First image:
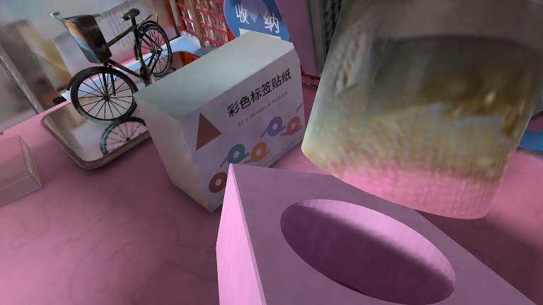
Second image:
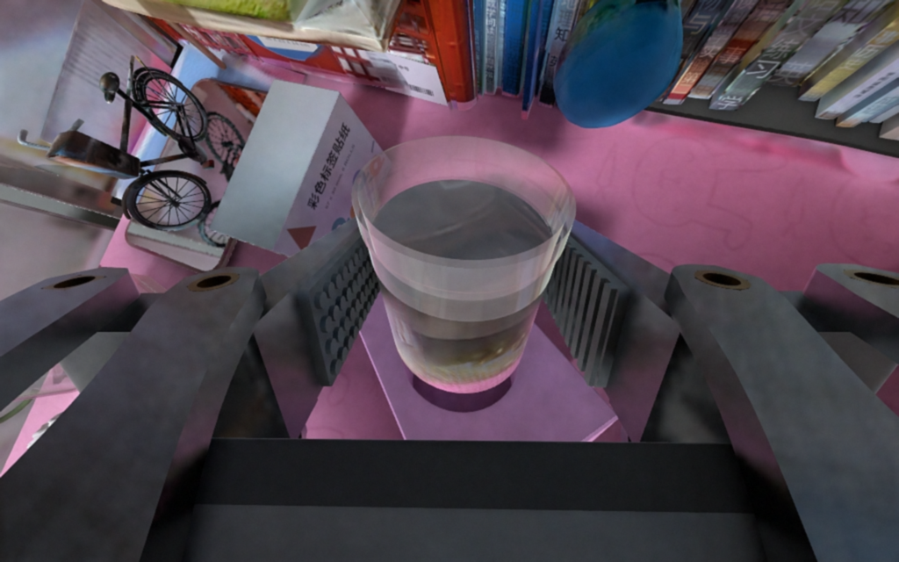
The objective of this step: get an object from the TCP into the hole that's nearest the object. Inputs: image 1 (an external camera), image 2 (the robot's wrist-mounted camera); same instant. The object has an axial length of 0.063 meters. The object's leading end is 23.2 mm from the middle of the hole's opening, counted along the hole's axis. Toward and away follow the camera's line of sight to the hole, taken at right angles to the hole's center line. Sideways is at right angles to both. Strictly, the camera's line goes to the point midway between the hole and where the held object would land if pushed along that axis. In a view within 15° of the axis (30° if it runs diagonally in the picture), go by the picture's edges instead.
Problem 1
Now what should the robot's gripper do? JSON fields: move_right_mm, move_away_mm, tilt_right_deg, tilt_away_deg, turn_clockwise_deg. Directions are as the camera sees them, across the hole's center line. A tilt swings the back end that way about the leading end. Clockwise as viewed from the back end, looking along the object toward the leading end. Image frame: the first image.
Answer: {"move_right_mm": -0.8, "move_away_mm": 2.7, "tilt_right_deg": -3, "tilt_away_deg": -1, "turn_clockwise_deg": 0}
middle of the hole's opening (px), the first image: (362, 239)
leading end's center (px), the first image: (384, 173)
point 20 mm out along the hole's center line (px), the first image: (379, 180)
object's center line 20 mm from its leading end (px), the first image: (408, 106)
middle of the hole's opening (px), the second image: (458, 348)
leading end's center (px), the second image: (457, 326)
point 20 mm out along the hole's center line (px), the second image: (456, 325)
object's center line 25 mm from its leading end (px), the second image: (458, 285)
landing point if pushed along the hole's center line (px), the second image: (460, 353)
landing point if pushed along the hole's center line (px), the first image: (363, 243)
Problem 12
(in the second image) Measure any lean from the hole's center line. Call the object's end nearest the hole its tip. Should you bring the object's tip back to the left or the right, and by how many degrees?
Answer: The right, 3°
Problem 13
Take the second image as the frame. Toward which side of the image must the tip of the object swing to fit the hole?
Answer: Right
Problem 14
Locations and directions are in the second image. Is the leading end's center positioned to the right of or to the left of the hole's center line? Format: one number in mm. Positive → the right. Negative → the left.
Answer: +0.5
